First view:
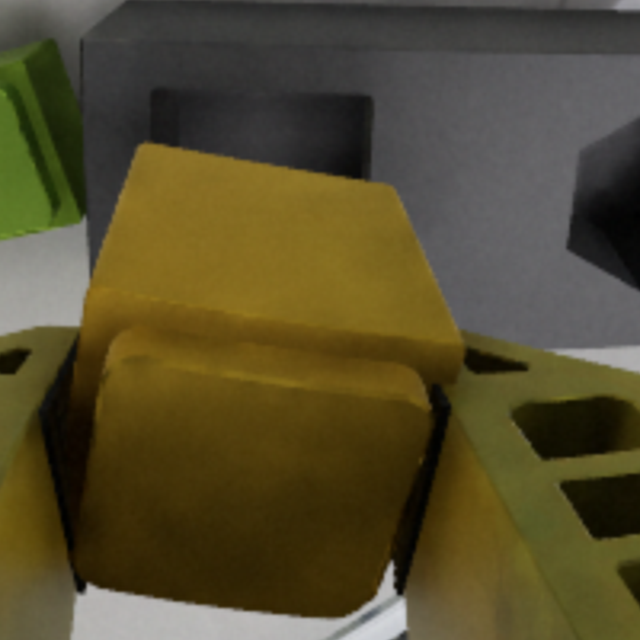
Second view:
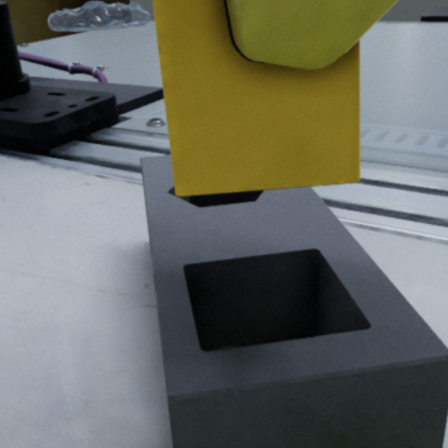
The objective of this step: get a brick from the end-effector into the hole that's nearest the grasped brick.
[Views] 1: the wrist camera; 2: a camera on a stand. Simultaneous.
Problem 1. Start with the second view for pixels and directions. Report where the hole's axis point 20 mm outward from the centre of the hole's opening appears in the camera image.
[266, 209]
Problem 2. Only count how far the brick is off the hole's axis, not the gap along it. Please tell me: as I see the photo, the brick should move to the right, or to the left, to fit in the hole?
To the right
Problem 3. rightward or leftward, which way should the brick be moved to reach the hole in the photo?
rightward
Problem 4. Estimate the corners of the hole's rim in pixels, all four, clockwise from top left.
[182, 264], [317, 248], [373, 328], [201, 352]
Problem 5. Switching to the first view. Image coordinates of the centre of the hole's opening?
[259, 196]
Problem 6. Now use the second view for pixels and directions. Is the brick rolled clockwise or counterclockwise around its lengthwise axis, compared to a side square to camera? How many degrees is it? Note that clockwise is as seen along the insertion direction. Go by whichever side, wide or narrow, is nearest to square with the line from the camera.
2 degrees counterclockwise
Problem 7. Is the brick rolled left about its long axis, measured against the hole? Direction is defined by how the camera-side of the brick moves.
yes
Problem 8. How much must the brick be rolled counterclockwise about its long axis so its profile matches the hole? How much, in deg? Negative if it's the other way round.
10
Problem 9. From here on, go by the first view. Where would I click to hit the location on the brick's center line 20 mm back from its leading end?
[244, 364]
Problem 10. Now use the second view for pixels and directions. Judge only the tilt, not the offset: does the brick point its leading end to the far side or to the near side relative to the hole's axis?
near side
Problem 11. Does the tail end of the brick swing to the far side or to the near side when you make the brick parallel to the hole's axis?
near side
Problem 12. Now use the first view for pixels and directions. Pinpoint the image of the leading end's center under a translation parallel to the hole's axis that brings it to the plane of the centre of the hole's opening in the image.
[262, 193]
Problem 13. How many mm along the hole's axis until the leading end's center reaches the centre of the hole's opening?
29 mm
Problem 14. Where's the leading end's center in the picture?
[244, 280]
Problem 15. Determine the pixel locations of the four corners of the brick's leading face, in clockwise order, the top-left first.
[138, 139], [398, 185], [339, 400], [102, 362]
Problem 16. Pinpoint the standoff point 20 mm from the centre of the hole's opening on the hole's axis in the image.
[247, 252]
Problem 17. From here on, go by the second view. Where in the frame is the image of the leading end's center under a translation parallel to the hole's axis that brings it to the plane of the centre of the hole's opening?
[264, 292]
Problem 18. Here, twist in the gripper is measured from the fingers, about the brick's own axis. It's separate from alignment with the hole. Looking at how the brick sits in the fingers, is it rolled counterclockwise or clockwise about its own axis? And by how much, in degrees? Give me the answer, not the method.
10 degrees clockwise
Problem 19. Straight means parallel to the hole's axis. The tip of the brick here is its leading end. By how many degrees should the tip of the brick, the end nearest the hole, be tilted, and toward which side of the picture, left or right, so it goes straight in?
2° to the left
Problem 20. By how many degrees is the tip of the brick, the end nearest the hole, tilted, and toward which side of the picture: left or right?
2° to the right
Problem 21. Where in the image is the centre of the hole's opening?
[267, 293]
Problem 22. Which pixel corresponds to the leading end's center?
[262, 166]
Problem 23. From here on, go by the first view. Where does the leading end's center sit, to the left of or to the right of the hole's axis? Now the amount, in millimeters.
0 mm
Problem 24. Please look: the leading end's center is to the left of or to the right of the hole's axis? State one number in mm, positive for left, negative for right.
0
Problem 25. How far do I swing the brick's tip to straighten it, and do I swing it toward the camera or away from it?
2°, toward the camera
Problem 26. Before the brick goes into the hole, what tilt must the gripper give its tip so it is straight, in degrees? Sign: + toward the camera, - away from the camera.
+2°
